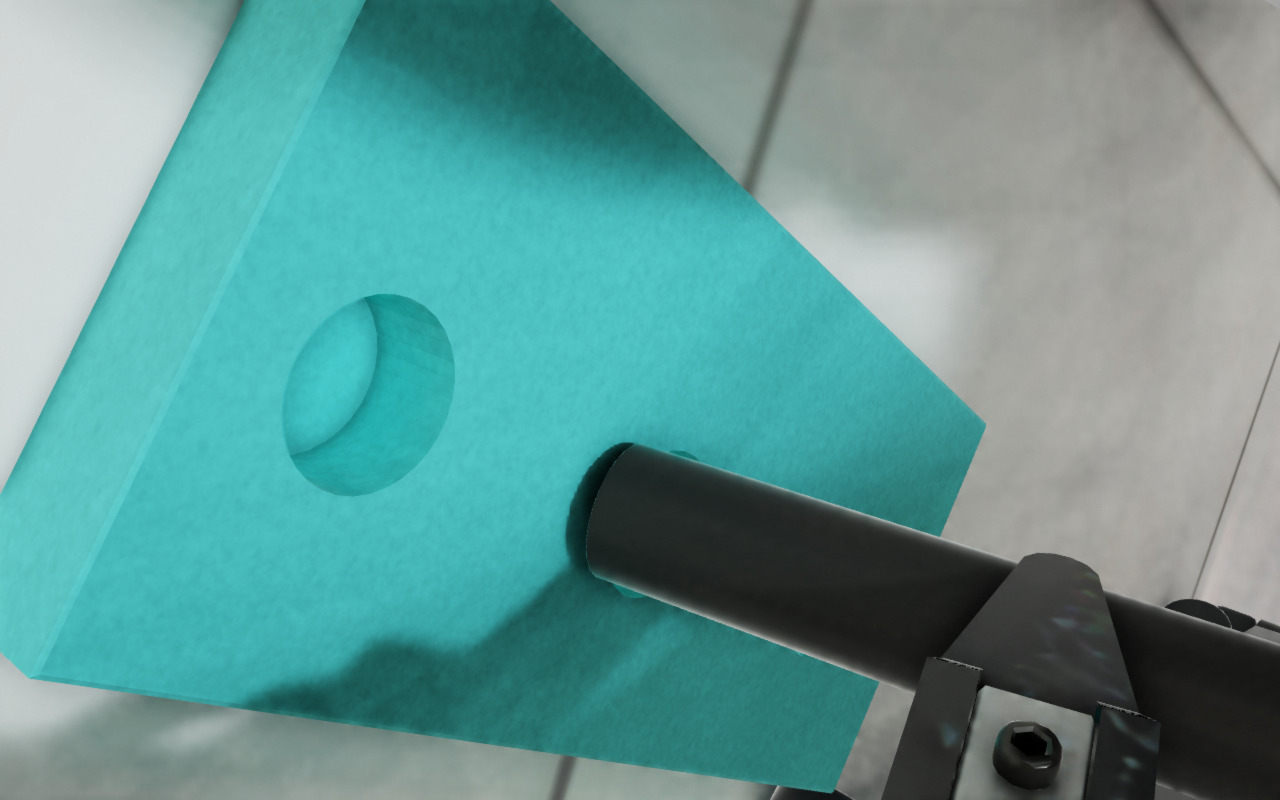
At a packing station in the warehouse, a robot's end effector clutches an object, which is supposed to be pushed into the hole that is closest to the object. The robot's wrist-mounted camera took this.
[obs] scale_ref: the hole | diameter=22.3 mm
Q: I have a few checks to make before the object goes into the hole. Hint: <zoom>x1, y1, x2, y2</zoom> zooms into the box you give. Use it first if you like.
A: <zoom>170, 20, 950, 800</zoom>
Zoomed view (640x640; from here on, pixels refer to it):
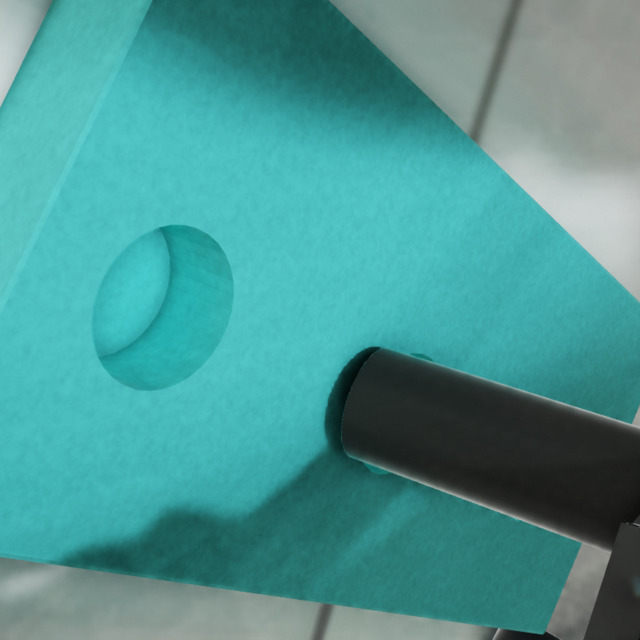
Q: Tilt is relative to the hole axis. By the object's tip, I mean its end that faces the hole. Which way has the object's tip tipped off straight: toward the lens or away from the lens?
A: Toward the lens, by 14°.
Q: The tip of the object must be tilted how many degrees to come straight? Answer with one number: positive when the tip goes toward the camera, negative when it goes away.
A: -14°
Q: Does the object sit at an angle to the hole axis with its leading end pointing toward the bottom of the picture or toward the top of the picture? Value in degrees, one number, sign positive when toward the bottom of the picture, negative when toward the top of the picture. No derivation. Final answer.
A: 5
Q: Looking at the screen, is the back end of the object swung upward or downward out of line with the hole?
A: upward
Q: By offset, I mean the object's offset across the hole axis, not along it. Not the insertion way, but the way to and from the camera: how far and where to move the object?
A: 13.6 mm farther from the camera
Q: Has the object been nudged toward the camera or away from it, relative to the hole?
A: Toward it
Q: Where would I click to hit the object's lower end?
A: (369, 402)
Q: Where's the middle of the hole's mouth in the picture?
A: (401, 414)
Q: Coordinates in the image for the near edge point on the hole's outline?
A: (366, 398)
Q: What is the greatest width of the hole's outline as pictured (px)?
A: 128 px
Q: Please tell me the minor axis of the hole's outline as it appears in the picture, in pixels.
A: 73 px
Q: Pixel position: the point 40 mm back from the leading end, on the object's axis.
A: (607, 483)
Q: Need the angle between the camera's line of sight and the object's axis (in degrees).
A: 67°
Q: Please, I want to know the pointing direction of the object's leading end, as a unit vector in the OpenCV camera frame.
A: [-0.88, -0.26, 0.40]
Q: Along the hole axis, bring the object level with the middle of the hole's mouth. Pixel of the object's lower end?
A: (357, 397)
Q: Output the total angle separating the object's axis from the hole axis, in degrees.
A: 15°
